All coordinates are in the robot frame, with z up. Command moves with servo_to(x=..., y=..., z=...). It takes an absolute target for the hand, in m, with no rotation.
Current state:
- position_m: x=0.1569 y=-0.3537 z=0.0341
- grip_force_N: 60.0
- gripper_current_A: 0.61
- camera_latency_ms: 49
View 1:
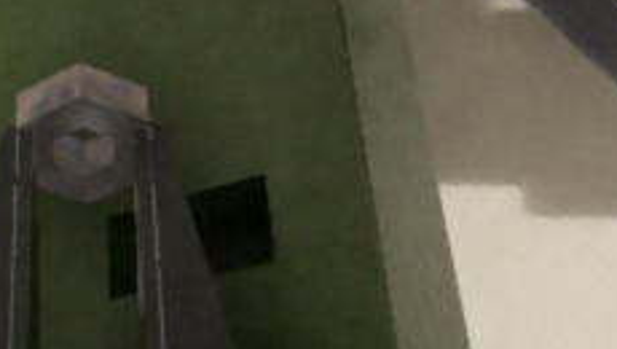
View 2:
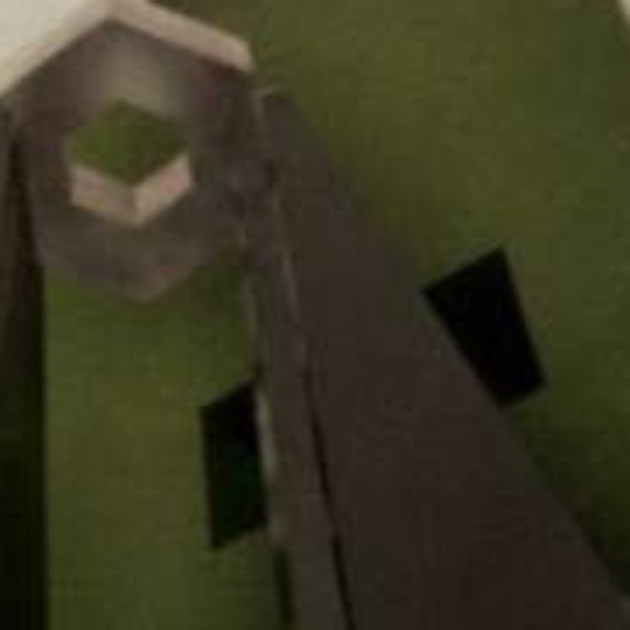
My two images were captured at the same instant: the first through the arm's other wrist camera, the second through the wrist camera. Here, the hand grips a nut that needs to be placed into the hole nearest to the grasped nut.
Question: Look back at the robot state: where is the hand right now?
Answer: x=0.1569 y=-0.3537 z=0.0341
